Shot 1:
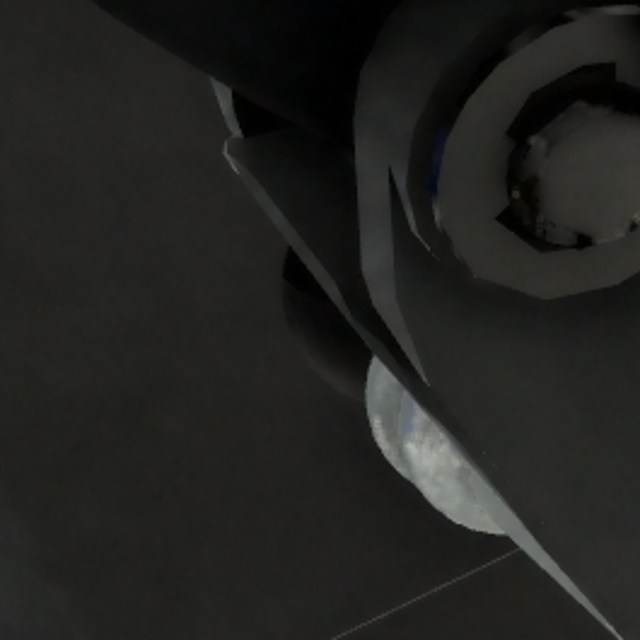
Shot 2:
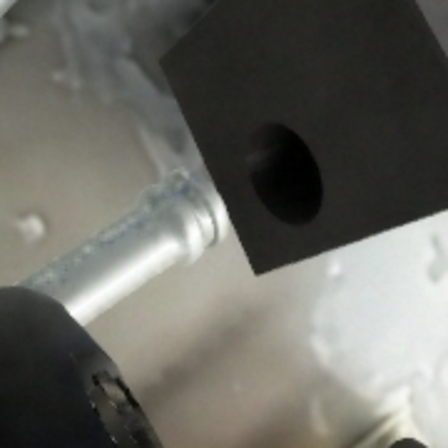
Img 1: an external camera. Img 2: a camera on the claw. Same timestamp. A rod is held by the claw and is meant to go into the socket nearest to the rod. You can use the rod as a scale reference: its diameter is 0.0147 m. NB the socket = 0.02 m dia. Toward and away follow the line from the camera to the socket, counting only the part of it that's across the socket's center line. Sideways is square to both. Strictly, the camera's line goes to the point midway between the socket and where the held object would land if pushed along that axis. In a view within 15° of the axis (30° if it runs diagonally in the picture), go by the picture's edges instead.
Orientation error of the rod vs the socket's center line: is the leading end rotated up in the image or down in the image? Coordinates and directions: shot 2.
up
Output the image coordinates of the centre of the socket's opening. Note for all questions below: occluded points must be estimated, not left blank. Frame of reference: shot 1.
[421, 281]
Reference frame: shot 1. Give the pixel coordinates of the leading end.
[467, 379]
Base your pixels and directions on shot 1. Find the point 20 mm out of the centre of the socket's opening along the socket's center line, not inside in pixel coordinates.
[477, 382]
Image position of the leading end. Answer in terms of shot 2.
[201, 202]
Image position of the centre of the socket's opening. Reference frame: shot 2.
[282, 174]
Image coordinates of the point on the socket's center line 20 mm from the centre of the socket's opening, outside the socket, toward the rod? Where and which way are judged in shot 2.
[197, 207]
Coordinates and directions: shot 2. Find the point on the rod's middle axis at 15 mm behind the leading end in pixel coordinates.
[136, 246]
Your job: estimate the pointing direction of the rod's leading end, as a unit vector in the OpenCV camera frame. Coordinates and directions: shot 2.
[0.79, -0.41, 0.46]
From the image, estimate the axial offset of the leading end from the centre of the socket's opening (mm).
18.8 mm
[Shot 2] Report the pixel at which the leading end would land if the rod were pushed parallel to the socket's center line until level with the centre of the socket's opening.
[281, 172]
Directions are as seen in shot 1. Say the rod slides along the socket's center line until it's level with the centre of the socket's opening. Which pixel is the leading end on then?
[415, 284]
